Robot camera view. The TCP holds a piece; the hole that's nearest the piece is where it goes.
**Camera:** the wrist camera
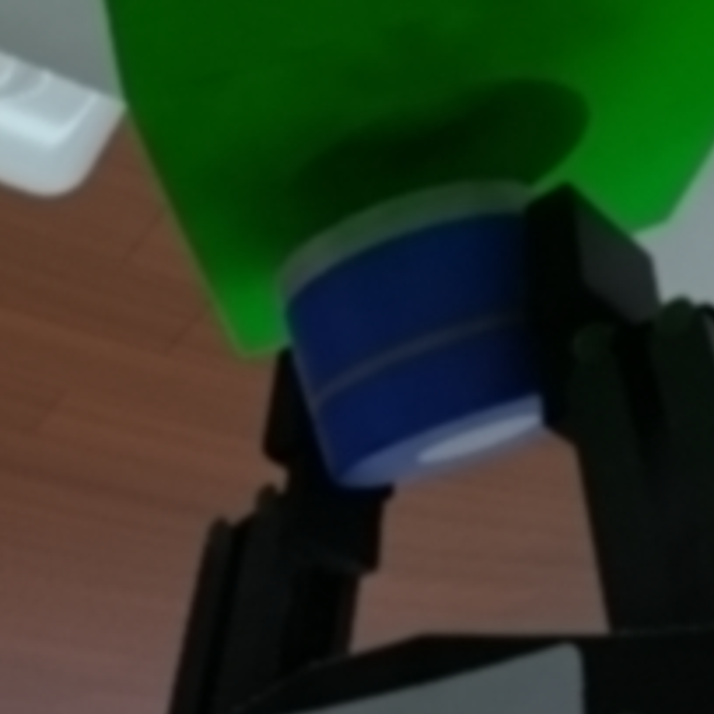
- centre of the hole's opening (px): (437, 172)
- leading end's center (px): (411, 249)
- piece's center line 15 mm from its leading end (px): (447, 352)
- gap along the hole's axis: 7.6 mm
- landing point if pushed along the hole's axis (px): (394, 199)

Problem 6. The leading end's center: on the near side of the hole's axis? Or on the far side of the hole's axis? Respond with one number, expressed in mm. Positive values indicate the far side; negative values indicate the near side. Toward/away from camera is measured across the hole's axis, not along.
3.8

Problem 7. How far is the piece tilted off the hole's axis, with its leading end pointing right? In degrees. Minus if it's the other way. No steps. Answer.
1
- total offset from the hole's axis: 7.8 mm
